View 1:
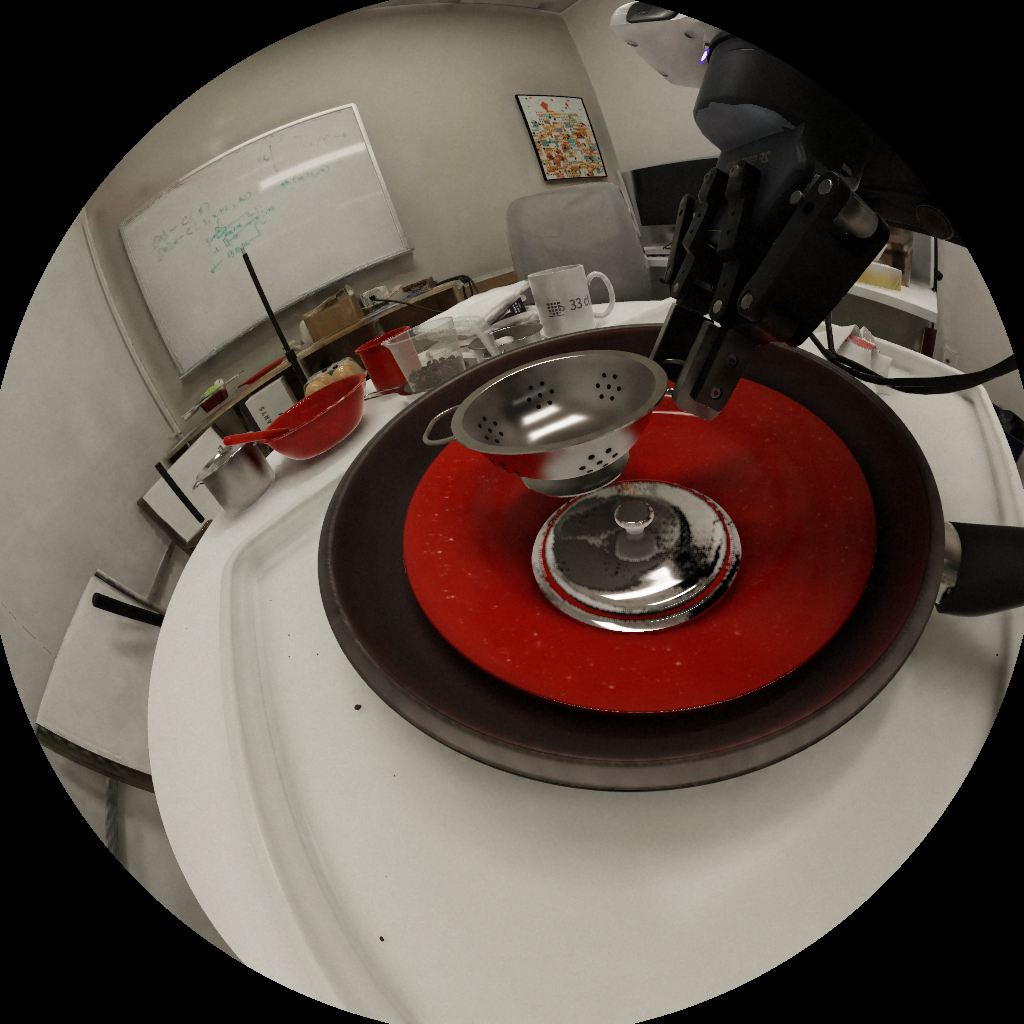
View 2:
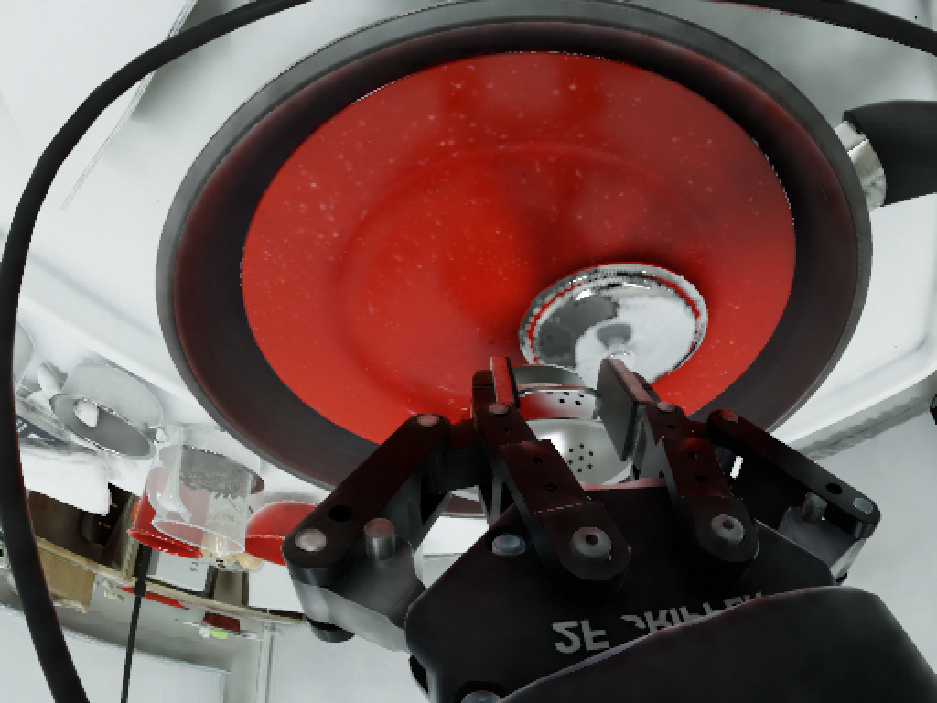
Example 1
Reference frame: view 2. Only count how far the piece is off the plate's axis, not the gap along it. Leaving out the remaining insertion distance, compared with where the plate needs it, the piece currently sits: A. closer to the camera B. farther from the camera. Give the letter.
B
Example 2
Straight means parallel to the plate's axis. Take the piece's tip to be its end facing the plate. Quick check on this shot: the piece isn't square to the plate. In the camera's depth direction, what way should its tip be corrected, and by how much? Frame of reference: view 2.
Away from the camera, 2°
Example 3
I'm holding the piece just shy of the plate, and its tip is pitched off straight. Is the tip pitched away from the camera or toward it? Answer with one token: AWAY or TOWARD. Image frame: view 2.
TOWARD
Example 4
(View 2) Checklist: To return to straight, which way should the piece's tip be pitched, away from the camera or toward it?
The tip should be pitched 2° away from the camera.
